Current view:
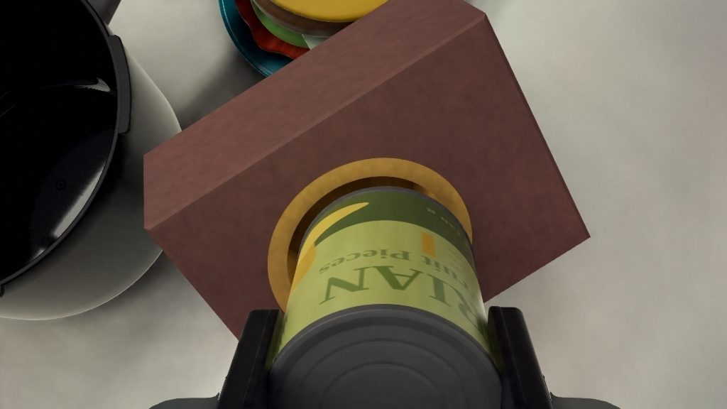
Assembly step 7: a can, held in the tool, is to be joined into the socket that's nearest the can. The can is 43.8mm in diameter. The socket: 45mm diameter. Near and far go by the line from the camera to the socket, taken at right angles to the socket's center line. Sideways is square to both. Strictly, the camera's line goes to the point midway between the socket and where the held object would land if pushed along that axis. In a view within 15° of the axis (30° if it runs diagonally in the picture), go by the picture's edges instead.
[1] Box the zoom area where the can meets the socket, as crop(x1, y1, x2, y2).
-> crop(270, 49, 630, 409)
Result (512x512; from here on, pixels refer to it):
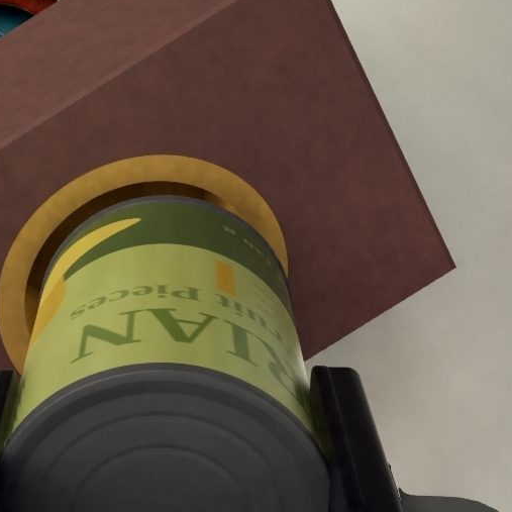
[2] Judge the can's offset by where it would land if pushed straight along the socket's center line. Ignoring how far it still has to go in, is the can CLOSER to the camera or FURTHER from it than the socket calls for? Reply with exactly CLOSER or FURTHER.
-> CLOSER
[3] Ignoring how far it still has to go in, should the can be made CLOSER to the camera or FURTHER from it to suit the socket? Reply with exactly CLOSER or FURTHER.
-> FURTHER
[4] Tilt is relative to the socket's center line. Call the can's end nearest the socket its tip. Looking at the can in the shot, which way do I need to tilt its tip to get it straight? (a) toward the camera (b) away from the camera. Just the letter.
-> a
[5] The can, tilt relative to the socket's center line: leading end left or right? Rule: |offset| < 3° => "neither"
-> right
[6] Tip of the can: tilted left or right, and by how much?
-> Right by 12°
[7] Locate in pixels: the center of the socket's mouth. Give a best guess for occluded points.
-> [146, 294]
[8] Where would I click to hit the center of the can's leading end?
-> [165, 313]
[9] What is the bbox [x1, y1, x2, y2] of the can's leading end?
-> [39, 194, 292, 423]
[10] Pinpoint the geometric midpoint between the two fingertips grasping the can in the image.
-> [162, 424]
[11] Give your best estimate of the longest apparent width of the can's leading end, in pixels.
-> 253 px
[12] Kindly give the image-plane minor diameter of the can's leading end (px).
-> 228 px
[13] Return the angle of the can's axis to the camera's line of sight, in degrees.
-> 26°
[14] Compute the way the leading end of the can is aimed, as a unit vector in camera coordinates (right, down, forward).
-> [0.03, -0.36, 0.93]
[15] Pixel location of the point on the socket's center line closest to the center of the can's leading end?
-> [162, 325]
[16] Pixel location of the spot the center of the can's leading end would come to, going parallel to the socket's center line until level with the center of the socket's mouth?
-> [148, 282]
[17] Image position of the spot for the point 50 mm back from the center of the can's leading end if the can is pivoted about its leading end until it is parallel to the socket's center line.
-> [263, 495]
